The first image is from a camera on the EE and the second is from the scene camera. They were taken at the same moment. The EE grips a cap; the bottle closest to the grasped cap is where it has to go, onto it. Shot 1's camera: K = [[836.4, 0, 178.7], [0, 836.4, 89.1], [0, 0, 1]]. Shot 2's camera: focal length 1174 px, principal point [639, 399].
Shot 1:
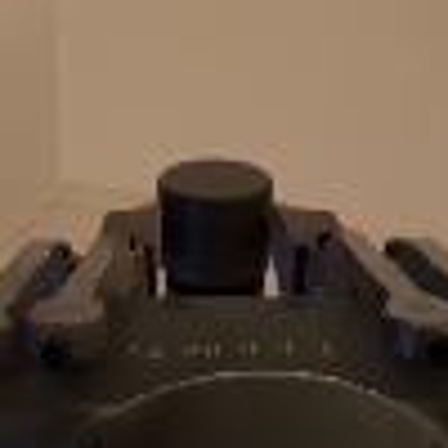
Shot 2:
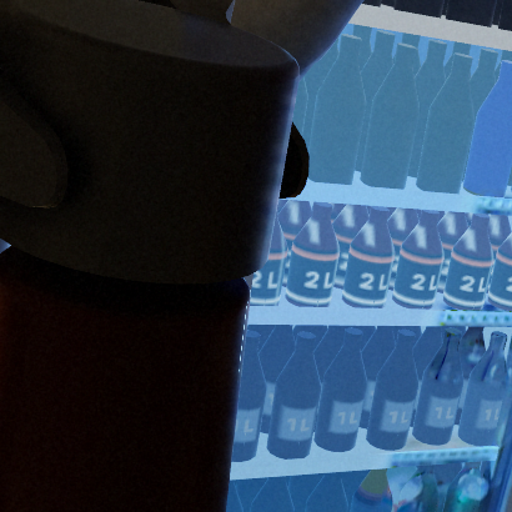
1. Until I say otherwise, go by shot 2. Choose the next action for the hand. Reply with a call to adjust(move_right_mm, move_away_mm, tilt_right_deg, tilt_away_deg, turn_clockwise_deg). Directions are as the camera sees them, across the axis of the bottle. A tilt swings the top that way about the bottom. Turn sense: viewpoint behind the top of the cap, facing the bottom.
adjust(0.0, -0.7, -1, 0, 0)
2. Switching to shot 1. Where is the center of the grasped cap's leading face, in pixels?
[214, 259]
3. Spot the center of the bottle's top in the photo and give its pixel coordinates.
[214, 274]
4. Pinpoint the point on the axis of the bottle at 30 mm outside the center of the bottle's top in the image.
[218, 172]
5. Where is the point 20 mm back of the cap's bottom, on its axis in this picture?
[214, 191]
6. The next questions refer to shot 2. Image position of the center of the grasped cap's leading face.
[132, 231]
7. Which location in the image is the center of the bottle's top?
[128, 271]
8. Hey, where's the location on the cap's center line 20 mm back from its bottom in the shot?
[153, 63]
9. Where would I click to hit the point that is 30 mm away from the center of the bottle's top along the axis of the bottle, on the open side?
[153, 15]
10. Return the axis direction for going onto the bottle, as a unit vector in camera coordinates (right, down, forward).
[-0.25, 0.89, 0.38]
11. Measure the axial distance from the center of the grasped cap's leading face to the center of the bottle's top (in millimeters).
4.8 mm
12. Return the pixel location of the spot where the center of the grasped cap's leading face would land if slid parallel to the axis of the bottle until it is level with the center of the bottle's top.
[128, 269]
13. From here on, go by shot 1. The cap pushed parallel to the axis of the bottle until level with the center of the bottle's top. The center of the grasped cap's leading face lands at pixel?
[213, 275]
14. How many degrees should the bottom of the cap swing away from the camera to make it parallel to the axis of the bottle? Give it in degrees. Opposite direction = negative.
1
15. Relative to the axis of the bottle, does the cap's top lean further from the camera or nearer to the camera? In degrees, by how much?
Further, 1°
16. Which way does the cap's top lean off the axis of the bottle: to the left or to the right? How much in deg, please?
Left, 1°
